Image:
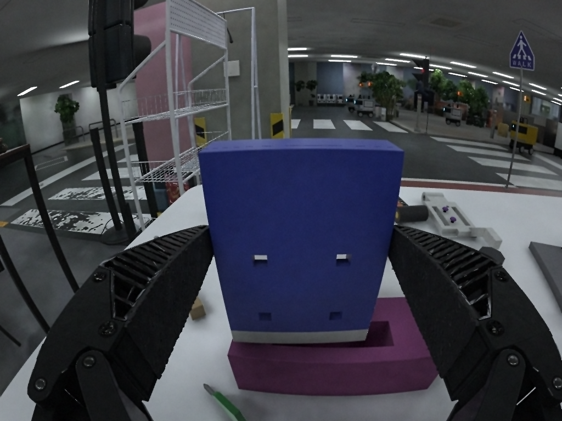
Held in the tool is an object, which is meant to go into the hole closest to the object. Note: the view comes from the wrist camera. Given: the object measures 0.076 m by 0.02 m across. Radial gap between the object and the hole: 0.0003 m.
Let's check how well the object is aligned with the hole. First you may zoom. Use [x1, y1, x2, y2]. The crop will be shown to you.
[100, 100, 420, 420]
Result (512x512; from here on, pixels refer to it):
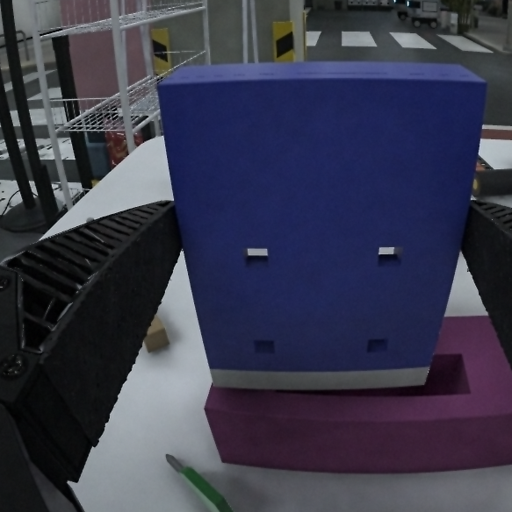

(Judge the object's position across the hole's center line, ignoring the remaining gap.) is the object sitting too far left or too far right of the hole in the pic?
too far left

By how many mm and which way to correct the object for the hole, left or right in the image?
18.7 mm right

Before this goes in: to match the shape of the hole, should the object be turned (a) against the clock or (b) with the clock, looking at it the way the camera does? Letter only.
b

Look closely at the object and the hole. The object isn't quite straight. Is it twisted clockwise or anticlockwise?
anticlockwise
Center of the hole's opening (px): [369, 375]
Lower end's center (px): [319, 368]
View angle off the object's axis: 38.3 degrees
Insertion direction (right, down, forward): [0.03, 0.90, 0.43]
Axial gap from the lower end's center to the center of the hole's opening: 4.2 mm
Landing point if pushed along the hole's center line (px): [319, 375]
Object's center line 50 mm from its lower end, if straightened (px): [321, 264]
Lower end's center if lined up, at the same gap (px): [370, 368]
